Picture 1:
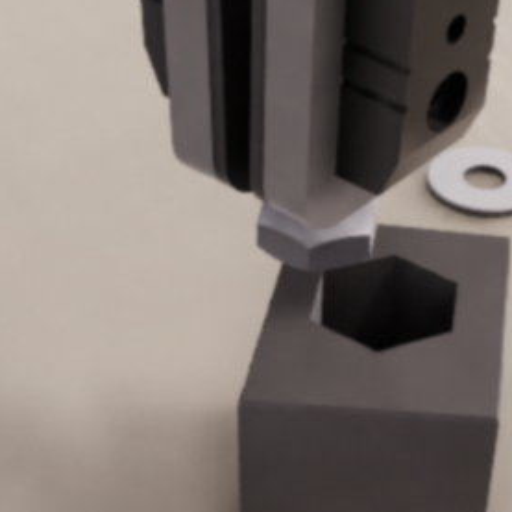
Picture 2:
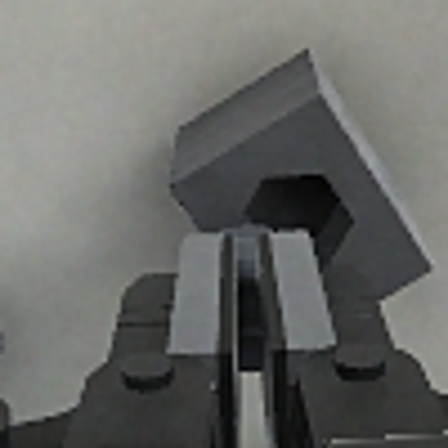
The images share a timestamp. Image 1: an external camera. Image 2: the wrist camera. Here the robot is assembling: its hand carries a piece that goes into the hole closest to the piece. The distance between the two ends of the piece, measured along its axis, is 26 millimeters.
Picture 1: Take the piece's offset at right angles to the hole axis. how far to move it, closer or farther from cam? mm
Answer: closer, 1.9 mm
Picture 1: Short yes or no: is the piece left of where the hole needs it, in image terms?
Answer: Yes
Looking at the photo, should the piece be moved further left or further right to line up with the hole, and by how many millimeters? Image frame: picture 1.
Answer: Further right, 7.5 mm
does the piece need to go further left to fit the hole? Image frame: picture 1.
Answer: no
